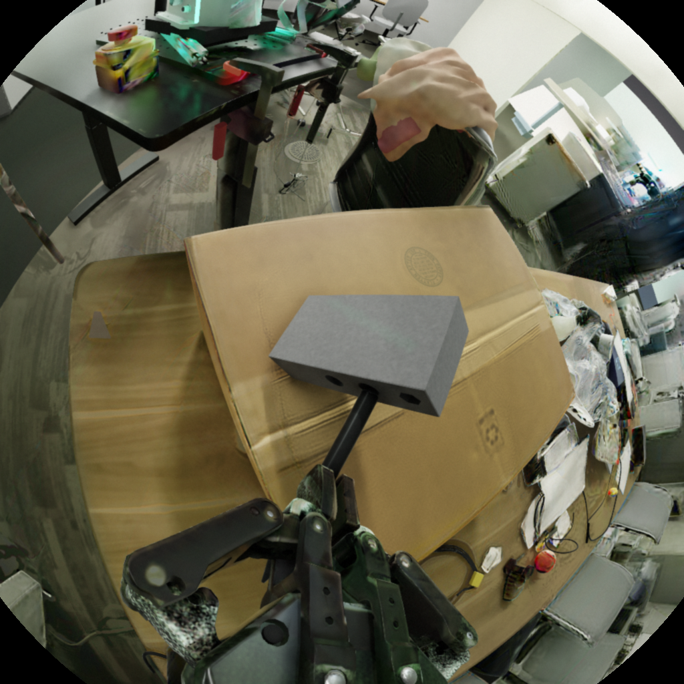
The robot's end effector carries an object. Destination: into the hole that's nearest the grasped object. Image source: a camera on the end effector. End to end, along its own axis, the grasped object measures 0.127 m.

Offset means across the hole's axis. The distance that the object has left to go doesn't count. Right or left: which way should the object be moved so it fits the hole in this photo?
left
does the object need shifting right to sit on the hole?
no
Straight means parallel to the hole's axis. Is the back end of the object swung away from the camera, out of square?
Yes
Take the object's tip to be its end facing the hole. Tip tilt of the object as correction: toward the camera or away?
As correction, the tip should be tilted 3° away from the camera.
